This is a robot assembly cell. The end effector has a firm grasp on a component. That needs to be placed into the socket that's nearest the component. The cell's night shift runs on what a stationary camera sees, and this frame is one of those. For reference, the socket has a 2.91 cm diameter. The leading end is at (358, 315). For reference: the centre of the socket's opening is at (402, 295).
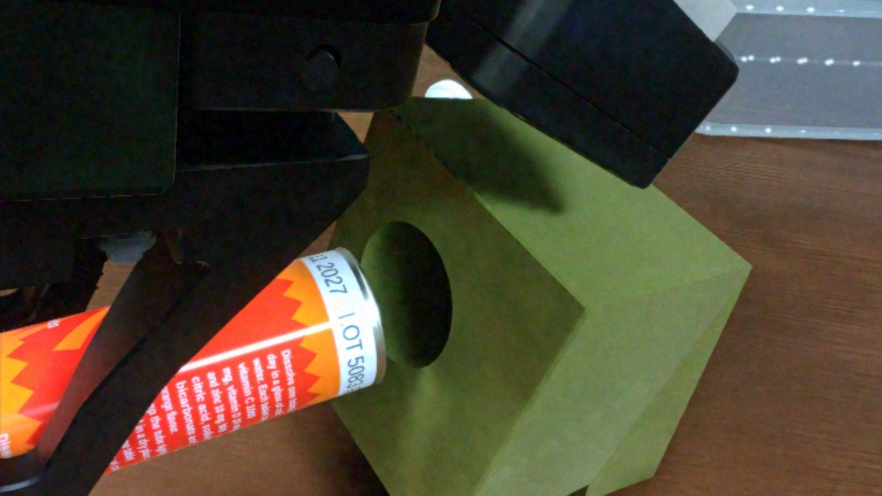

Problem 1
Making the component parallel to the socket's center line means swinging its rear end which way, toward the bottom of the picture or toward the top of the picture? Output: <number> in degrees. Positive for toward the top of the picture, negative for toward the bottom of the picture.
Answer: +5
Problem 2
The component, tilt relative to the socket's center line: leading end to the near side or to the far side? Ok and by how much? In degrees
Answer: near side, 17°
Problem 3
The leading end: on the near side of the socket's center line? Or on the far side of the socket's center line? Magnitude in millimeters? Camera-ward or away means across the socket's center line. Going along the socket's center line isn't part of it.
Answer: far side, 8 mm
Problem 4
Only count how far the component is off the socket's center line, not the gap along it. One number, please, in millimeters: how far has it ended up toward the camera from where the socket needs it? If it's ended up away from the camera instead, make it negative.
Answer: -8 mm
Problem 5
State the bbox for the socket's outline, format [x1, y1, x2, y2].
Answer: [359, 221, 452, 368]
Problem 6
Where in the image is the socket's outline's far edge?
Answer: (361, 303)
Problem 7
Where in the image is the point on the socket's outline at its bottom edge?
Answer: (416, 368)
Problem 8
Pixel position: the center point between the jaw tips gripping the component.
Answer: (42, 429)
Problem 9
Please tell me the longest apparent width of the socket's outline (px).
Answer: 149 px
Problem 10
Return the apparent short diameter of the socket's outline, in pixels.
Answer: 90 px
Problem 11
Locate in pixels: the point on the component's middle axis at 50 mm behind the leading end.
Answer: (86, 394)
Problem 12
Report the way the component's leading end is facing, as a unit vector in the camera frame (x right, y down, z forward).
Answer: [0.88, -0.24, 0.40]
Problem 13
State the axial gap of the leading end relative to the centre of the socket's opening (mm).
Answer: 6 mm
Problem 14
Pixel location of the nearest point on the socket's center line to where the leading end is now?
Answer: (378, 299)
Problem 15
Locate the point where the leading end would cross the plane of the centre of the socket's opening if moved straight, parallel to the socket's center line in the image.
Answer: (381, 310)
